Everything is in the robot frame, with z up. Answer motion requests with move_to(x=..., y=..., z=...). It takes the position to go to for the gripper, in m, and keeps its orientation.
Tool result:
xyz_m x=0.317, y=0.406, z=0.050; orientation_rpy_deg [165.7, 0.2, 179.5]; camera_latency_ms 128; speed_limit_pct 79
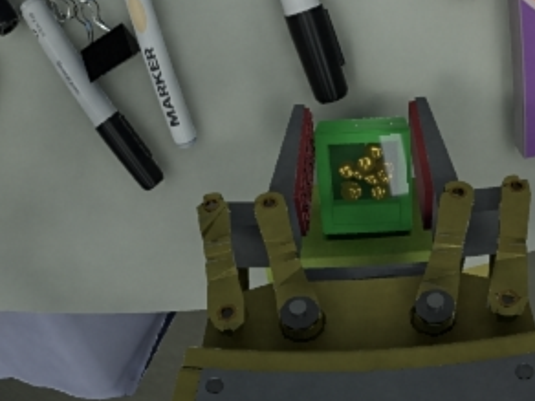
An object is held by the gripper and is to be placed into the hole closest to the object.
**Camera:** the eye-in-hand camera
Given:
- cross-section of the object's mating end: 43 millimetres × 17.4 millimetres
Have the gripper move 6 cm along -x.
move_to(x=0.257, y=0.406, z=0.050)

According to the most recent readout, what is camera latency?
128 ms
